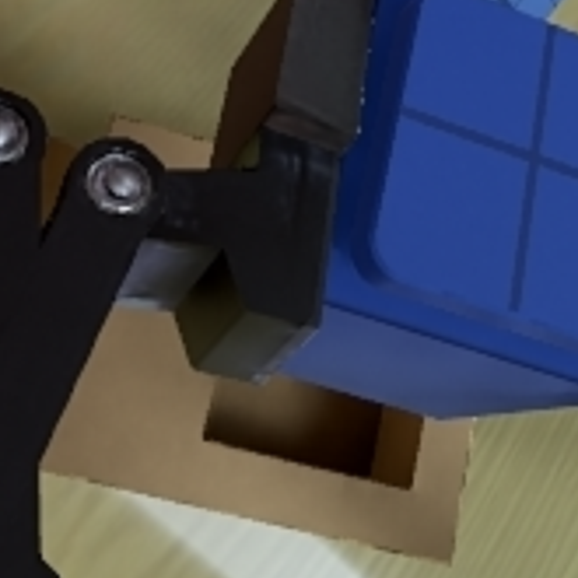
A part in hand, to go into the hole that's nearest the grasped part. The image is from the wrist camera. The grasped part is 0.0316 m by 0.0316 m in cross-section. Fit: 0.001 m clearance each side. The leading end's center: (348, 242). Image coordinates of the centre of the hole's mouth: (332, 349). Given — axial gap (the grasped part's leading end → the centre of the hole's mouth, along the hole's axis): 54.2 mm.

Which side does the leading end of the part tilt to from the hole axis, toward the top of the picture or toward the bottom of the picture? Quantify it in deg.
3° down

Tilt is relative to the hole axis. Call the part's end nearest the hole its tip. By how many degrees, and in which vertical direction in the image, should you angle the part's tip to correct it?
3° up

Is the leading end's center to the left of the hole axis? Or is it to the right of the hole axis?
left

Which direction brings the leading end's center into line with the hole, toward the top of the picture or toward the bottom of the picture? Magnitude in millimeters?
10.2 mm down

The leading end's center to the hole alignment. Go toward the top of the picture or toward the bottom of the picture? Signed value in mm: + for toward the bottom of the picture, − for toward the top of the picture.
10.2

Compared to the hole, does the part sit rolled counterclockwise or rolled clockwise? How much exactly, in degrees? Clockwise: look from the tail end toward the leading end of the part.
1° clockwise

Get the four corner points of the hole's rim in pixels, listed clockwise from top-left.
(258, 216), (451, 268), (411, 491), (200, 440)

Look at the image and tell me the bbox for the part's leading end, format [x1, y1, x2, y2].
[183, 74, 486, 422]

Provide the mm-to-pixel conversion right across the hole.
6.2

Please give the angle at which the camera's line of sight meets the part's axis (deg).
24

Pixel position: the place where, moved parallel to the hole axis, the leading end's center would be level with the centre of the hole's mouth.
(269, 280)
